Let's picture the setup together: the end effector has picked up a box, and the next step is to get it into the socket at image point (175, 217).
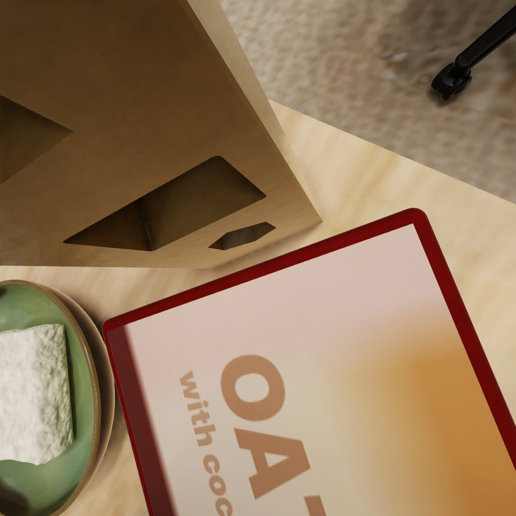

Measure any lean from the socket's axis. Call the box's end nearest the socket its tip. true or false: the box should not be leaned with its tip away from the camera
false
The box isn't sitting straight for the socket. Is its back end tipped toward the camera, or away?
Away
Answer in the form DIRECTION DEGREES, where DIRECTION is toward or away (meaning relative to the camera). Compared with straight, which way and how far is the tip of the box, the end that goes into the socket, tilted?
toward 2
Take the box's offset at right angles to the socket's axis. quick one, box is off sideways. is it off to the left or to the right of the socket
to the right
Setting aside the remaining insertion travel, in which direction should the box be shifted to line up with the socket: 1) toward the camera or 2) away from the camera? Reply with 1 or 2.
2
